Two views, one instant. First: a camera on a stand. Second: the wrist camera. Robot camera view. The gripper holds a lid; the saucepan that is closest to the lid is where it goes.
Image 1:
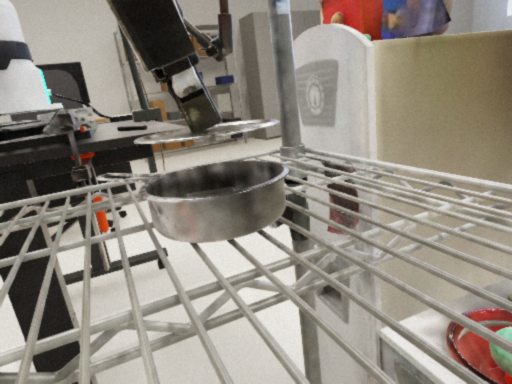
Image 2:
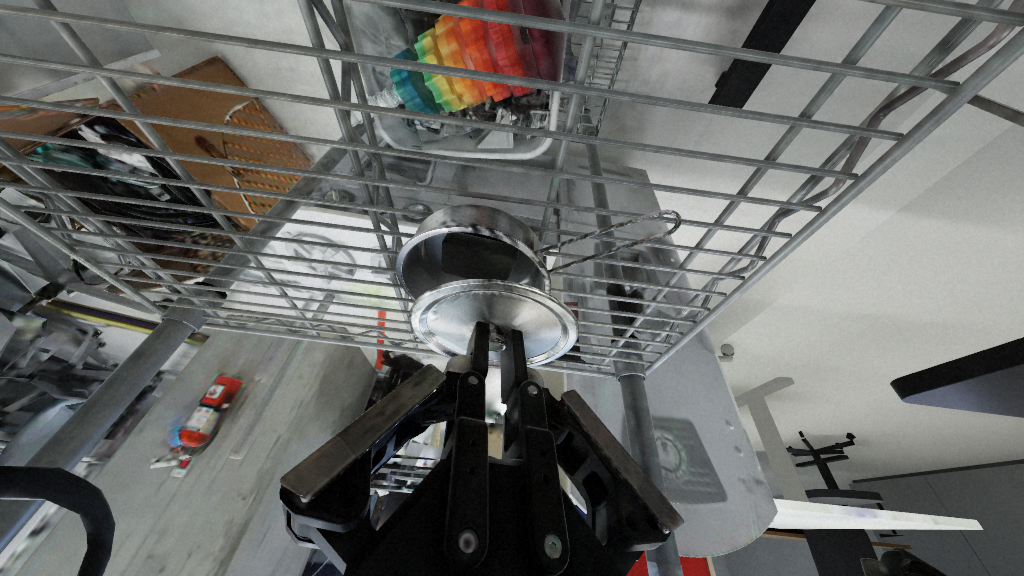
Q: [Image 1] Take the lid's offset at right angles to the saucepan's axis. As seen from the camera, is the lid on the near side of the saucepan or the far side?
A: far
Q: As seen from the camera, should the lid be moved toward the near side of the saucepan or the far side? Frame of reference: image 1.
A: near
